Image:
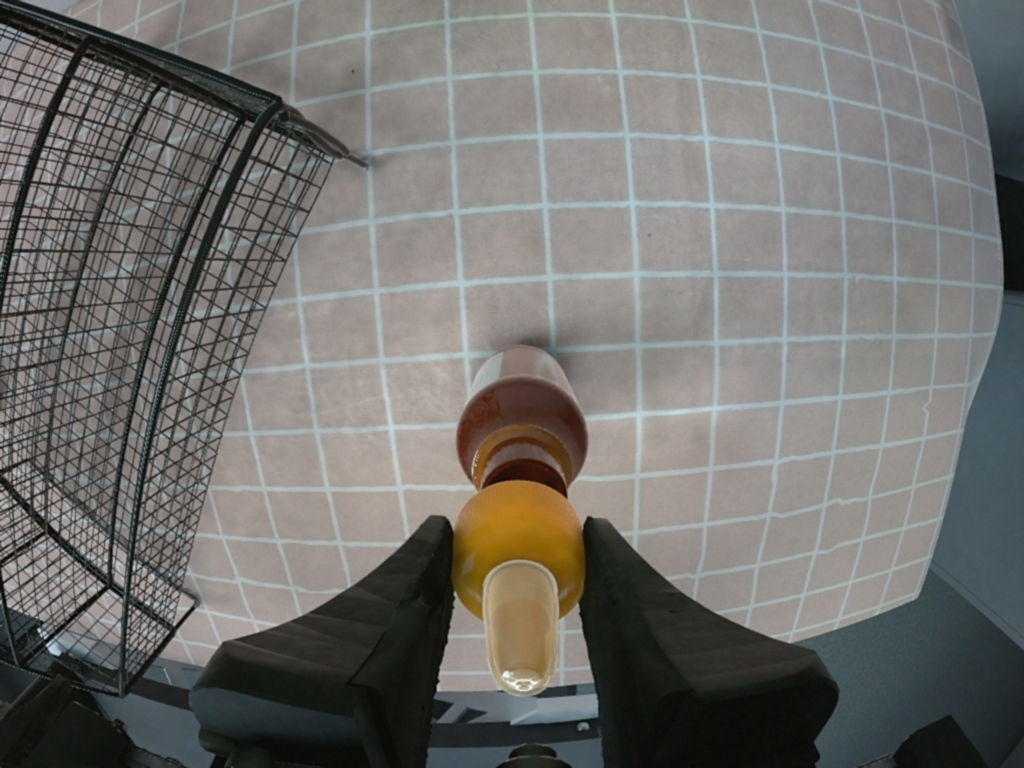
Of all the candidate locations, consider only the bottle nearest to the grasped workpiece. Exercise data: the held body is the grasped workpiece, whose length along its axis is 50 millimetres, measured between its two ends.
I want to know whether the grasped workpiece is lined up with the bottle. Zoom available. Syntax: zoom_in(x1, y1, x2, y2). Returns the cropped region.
zoom_in(240, 358, 650, 768)
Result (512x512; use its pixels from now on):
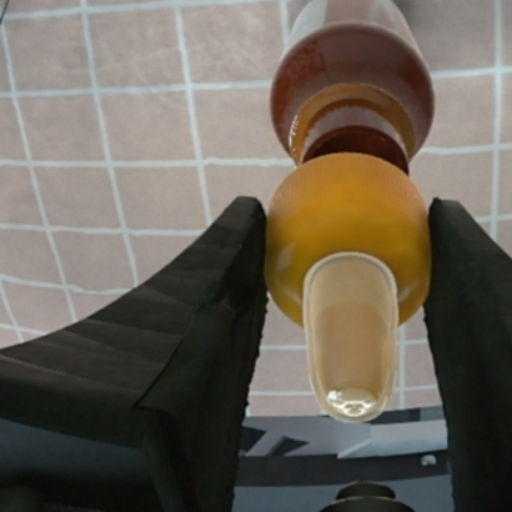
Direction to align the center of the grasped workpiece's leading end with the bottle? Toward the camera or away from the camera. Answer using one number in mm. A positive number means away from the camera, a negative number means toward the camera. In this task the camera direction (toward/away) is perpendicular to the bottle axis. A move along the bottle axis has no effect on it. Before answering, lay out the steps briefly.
Leading end at [347, 224], bottle at [354, 175]
Gap along the axis ≈ 16.7 mm
Pushed straight on, it lands at [346, 186]
Its miss has a component of 10.6 px away from the camera
Scale that way ≈ 3.94 px/mm
Offset = 10.6 / 3.94 = 2.7 mm
Answer: -2.7
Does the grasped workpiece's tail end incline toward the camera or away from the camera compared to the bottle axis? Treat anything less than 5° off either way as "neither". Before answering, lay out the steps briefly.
If it were straight, the grasped workpiece would be seen about 31° from end-on
It's seen about 30° from end-on
Its tail end leans 31 - 30 = 1° toward the camera, so its leading end points away from the camera
Answer: neither
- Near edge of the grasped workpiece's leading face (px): [345, 151]
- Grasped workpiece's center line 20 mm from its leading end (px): [347, 281]
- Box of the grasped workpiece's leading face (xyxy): [267, 151, 427, 288]
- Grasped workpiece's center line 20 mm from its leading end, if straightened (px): [347, 282]
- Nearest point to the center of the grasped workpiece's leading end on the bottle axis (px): [355, 212]
